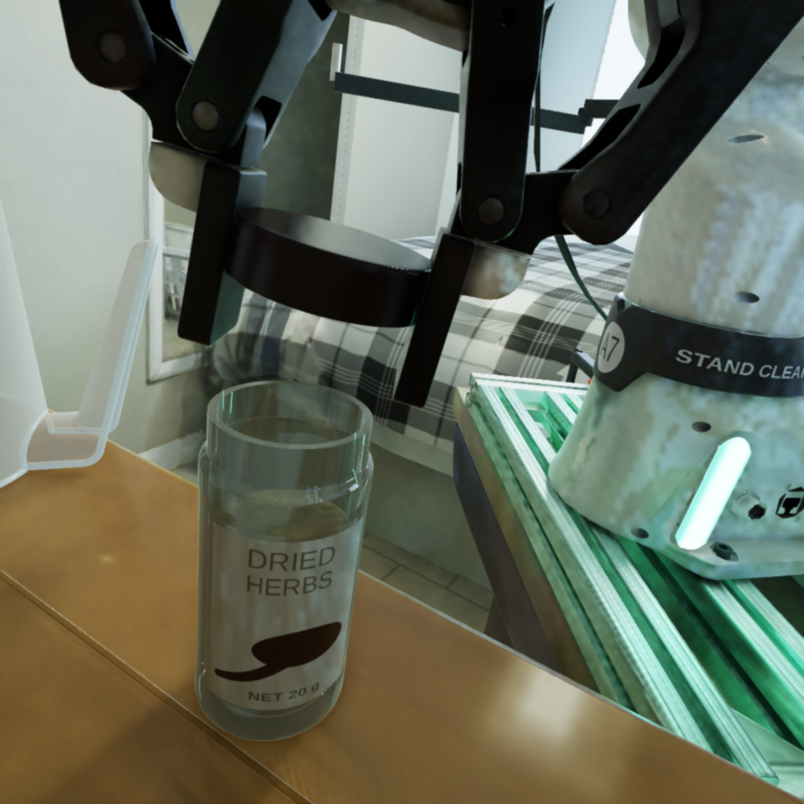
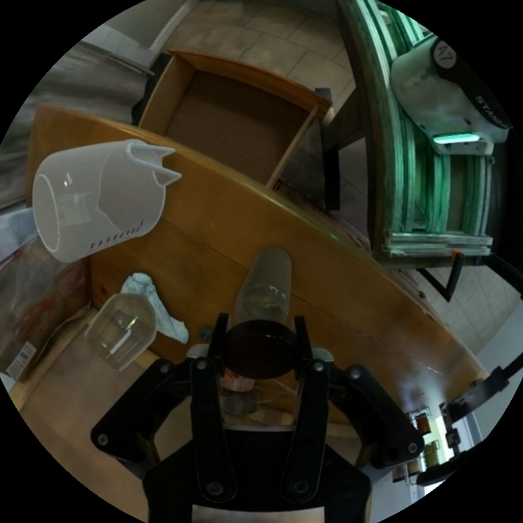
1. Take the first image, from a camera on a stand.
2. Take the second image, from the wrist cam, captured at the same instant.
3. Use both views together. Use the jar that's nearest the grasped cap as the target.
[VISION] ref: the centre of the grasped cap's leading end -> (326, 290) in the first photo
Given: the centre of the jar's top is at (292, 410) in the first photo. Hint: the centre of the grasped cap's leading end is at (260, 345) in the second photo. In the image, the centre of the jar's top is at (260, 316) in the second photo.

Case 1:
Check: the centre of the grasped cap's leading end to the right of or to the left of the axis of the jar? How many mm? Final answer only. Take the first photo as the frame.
5 mm right
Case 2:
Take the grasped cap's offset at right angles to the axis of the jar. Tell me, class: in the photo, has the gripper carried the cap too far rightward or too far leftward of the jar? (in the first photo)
It has carried it too far rightward.
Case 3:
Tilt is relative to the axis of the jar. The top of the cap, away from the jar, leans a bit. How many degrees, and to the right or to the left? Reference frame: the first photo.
8° to the right
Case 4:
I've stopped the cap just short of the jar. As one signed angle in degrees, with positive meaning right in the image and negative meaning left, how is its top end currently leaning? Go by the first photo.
8°
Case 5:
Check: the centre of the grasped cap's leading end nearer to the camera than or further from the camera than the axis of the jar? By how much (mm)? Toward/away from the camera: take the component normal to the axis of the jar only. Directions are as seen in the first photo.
1 mm further
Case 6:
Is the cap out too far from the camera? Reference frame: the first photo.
Yes
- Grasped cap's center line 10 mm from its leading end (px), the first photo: (337, 246)
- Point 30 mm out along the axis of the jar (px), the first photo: (303, 285)
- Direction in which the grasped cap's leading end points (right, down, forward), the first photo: [-0.28, 0.89, 0.37]
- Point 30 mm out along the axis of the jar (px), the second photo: (252, 347)
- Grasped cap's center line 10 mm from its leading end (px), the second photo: (260, 358)
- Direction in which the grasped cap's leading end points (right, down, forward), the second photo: [0.01, -0.43, 0.90]
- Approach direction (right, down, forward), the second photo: [0.15, -0.43, 0.89]
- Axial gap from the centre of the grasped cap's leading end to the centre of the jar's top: 29 mm
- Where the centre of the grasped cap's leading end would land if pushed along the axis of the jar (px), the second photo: (266, 314)
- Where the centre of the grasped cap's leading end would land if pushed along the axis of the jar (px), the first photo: (314, 410)
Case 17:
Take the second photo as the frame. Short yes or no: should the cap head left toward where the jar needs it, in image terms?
Yes
